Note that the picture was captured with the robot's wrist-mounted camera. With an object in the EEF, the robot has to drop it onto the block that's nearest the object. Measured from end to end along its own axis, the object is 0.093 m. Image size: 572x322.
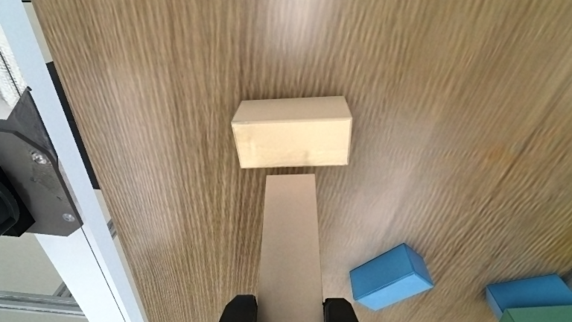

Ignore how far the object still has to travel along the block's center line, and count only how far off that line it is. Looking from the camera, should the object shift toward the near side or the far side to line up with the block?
Near side
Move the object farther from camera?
No
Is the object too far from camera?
Yes
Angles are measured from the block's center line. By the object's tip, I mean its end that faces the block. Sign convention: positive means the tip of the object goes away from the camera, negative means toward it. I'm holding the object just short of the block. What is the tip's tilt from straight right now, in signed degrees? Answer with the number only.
-12
